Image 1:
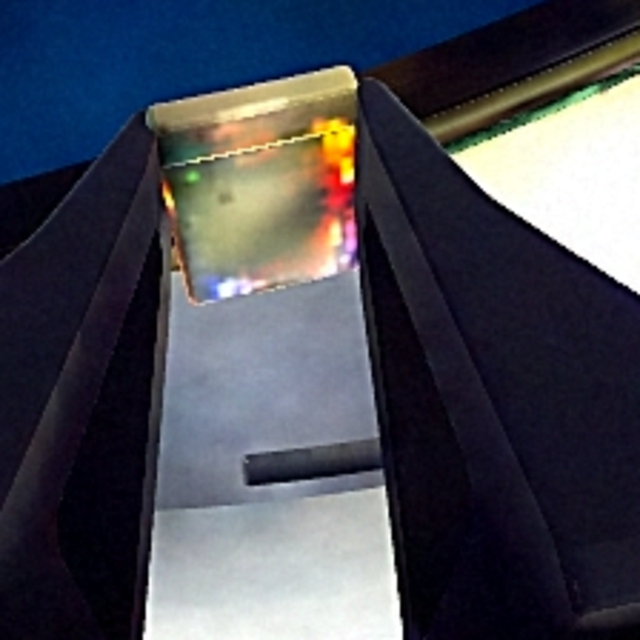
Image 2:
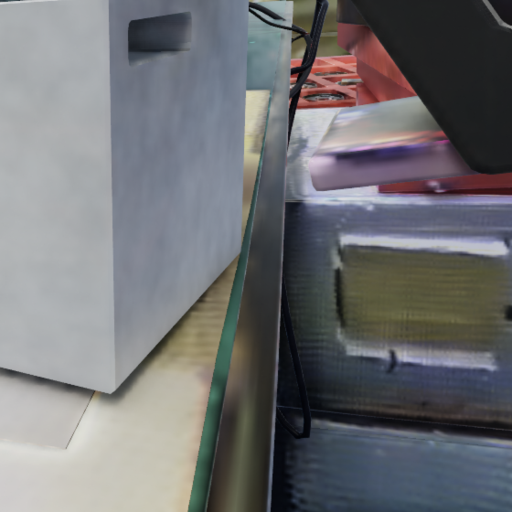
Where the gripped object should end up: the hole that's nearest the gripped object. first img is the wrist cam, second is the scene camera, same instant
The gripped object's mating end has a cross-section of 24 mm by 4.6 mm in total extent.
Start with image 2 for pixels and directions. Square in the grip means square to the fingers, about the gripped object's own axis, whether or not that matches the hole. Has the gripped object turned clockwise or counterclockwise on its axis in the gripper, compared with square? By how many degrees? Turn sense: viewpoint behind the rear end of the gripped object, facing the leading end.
Counterclockwise, 10.6°
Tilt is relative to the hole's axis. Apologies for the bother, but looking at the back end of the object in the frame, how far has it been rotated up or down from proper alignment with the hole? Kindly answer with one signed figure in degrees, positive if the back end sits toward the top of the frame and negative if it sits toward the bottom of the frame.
+11.7°
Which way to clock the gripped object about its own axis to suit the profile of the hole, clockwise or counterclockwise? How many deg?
Clockwise, 7.6°
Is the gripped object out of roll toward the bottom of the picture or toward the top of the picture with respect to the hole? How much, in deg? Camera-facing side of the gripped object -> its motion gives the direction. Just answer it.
Down, 7.6°
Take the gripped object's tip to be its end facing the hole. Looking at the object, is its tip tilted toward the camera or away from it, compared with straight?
away
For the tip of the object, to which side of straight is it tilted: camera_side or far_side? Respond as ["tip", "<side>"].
["tip", "far_side"]
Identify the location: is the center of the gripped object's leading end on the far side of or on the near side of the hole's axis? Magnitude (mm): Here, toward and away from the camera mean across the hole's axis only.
Far side, 7 mm
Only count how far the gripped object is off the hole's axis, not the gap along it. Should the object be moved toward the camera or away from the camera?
toward the camera
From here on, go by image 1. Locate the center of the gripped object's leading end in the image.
(276, 278)
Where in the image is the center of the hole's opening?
(337, 459)
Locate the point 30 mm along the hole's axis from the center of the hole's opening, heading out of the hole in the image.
(320, 301)
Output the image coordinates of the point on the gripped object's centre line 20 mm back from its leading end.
(262, 177)
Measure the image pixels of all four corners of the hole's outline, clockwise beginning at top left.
(241, 454), (429, 428), (437, 459), (242, 487)
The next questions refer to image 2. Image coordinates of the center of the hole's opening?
(162, 37)
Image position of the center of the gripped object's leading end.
(324, 148)
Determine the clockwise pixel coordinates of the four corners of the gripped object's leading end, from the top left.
(335, 108), (340, 136), (311, 195), (304, 161)
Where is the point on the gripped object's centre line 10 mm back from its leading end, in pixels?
(406, 136)
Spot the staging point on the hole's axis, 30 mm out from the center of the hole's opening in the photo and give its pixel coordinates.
(402, 29)
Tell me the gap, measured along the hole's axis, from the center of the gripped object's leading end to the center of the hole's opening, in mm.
21 mm
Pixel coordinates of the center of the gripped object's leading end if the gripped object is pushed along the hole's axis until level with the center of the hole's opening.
(174, 141)
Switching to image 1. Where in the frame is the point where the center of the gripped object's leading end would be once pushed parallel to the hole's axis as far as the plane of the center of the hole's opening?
(291, 384)
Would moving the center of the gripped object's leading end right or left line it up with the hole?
Right
